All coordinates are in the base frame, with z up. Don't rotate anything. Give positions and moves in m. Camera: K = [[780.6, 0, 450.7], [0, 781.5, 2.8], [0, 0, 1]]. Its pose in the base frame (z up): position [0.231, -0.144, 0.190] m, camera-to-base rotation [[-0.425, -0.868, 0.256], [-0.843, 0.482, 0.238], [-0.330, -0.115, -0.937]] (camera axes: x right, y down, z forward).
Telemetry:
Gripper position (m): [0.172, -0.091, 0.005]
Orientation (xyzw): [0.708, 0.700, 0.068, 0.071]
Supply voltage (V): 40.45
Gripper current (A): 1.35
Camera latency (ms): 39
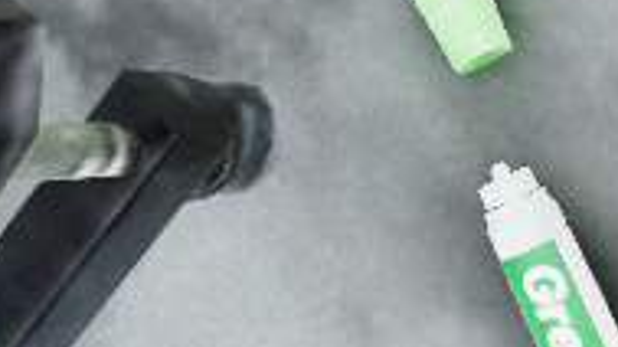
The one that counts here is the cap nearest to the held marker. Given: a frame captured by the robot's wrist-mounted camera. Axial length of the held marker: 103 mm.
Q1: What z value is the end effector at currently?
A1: 0.005 m
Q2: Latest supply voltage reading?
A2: 40.45 V
